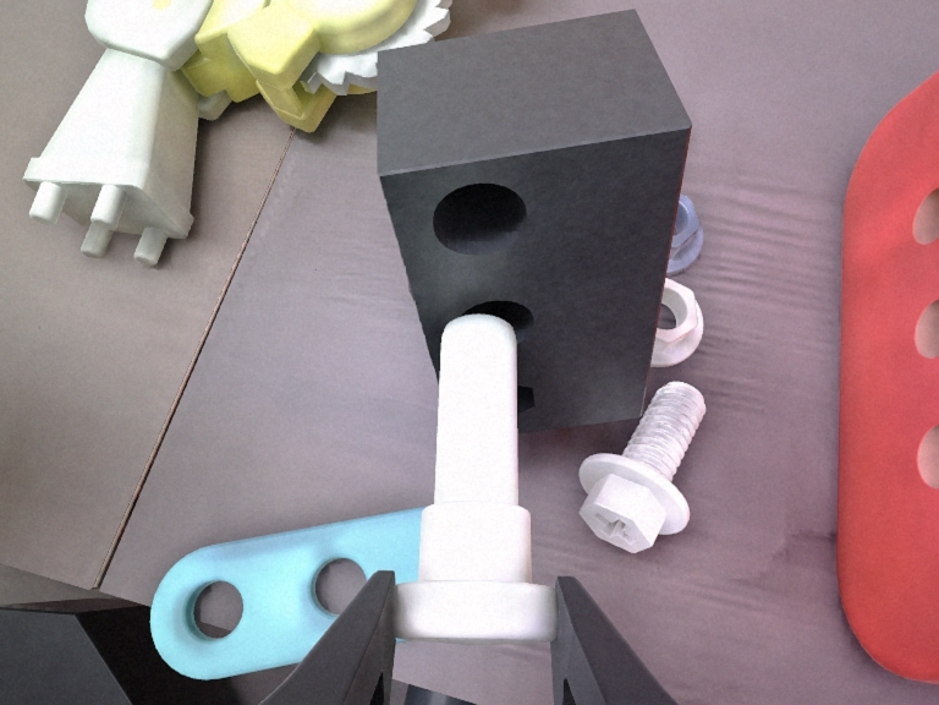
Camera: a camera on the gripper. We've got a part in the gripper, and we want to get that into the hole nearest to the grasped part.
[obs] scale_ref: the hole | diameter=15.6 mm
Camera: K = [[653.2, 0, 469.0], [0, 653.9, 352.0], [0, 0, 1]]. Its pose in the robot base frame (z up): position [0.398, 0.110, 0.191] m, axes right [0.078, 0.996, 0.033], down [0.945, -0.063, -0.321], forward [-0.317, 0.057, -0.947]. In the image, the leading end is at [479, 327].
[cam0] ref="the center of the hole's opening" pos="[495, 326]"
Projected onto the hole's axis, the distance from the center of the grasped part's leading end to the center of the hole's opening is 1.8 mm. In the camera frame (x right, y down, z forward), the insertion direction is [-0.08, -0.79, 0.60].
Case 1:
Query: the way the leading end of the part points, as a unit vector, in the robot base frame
[-0.99, 0.10, -0.11]
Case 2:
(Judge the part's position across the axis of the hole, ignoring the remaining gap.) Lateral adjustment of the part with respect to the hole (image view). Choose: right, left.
Right
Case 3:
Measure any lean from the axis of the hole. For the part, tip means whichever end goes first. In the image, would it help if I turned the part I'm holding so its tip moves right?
No
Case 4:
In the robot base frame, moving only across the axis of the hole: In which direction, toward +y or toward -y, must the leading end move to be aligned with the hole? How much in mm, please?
3.4 mm +y
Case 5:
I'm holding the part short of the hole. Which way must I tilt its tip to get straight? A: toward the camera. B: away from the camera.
B
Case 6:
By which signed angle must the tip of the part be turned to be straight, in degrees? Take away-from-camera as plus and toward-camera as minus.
+12°
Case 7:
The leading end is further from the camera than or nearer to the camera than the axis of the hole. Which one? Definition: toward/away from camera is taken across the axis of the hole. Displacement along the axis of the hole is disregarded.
nearer
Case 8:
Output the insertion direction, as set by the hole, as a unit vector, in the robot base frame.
[-0.95, 0.00, -0.32]
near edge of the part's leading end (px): [475, 310]
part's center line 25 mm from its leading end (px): [476, 451]
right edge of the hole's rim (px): [534, 321]
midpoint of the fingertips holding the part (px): [474, 602]
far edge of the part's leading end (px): [482, 342]
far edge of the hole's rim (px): [497, 350]
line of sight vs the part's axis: 63 degrees
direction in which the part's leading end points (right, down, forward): [0.02, -0.91, 0.42]
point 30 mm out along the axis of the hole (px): [514, 461]
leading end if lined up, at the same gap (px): [496, 333]
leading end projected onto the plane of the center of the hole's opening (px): [478, 319]
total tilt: 14 degrees
